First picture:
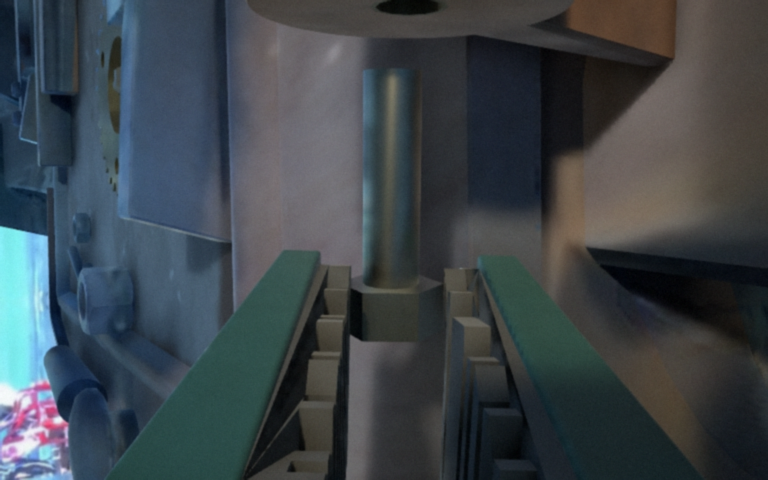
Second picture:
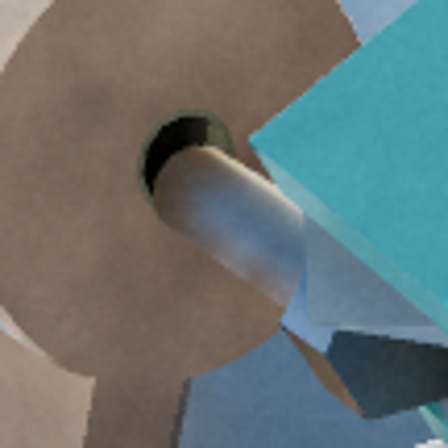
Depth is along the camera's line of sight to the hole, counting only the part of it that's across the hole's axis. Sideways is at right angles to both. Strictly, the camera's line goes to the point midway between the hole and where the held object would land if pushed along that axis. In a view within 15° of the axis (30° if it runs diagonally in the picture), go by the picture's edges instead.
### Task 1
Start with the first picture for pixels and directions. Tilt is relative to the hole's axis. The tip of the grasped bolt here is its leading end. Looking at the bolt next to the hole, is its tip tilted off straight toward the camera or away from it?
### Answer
Its tip is tilted off toward the camera.
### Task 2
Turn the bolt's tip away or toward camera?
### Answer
away
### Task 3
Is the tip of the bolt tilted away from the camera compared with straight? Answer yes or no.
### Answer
no
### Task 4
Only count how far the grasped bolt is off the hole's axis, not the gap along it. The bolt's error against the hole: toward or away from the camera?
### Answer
Away
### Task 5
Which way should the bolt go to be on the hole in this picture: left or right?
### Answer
right
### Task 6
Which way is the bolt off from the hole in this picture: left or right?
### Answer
left
